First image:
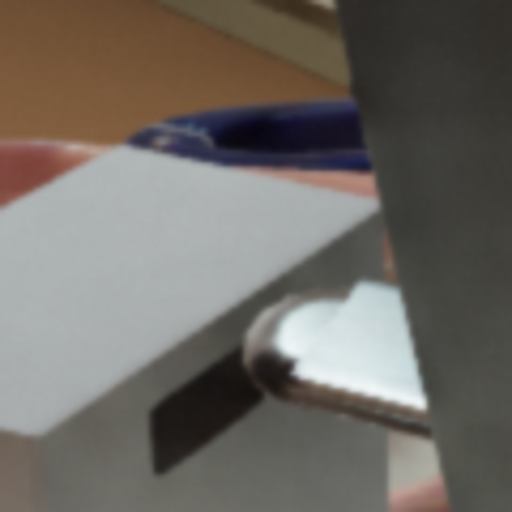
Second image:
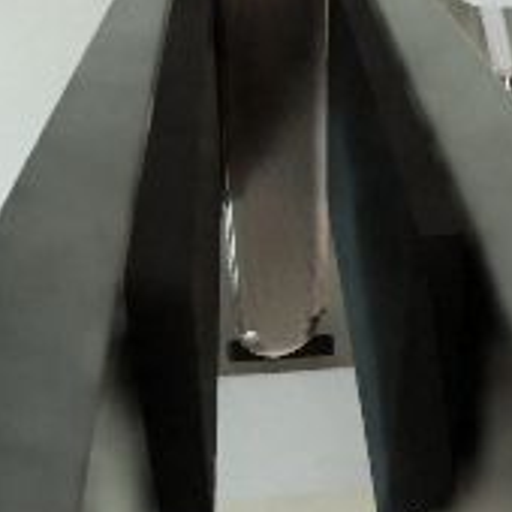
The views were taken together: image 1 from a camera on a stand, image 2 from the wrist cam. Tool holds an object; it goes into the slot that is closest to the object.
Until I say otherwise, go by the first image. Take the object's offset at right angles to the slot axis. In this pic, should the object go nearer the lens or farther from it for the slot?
Farther
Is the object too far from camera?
No
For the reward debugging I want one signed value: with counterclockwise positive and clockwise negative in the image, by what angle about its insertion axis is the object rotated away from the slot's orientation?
16.8°
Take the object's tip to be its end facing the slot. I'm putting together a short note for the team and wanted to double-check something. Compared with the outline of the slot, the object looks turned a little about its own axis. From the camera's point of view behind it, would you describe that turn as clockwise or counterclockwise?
Counterclockwise
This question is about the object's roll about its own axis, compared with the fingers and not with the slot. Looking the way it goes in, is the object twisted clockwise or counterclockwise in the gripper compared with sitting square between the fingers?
It's twisted counterclockwise in the gripper.
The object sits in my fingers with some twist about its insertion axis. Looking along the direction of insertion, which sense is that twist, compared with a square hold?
Counterclockwise
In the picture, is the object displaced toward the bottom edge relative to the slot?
No
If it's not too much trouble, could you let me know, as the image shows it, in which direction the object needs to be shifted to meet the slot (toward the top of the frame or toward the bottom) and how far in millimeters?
Toward the bottom of the frame, 5 mm
